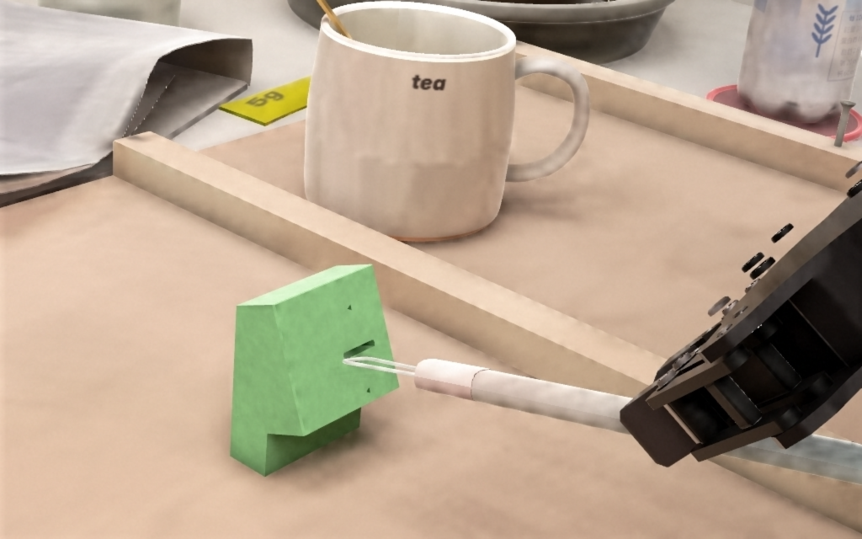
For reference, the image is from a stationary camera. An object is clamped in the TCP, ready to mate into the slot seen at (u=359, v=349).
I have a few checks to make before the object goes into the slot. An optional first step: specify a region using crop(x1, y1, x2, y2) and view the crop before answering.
crop(280, 260, 490, 470)
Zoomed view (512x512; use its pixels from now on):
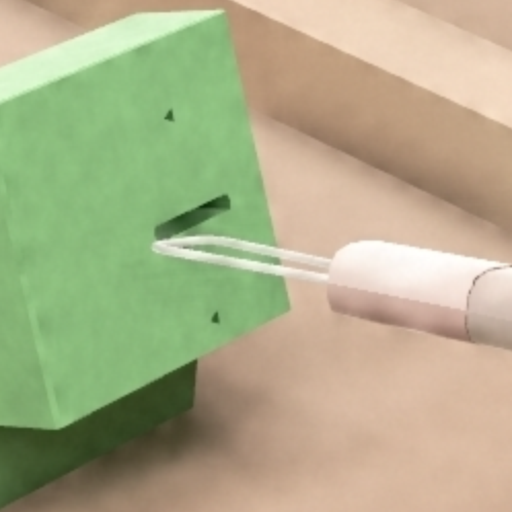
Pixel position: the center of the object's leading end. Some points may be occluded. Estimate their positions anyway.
(175,241)
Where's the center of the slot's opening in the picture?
(192,217)
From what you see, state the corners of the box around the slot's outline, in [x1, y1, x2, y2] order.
[152, 192, 232, 244]
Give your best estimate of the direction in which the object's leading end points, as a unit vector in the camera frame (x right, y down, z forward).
[-0.79, -0.12, 0.61]
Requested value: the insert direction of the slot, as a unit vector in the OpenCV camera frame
[-0.74, 0.03, 0.67]
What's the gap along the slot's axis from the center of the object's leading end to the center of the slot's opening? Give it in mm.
1.3 mm
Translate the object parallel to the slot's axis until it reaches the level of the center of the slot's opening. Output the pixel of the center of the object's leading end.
(168,241)
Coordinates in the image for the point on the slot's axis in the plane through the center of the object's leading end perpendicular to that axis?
(200,218)
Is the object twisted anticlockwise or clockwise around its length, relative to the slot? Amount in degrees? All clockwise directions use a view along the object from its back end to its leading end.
Clockwise, 14.5°
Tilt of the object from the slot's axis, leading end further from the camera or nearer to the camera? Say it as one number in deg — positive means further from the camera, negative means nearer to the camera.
-4.7
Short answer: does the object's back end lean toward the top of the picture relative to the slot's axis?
No
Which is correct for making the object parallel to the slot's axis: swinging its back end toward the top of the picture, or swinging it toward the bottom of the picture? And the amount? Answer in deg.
Up, 8.2°
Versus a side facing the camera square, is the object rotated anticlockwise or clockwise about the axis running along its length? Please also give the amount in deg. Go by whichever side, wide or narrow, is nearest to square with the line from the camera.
Anticlockwise, 12.2°
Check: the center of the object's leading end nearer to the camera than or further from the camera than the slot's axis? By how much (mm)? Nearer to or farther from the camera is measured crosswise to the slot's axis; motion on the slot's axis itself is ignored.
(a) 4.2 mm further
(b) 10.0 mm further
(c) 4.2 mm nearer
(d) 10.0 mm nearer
c
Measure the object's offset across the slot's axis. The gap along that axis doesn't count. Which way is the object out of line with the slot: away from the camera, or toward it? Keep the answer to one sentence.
It is out of line toward the camera.
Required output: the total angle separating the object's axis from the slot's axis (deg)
9.4°
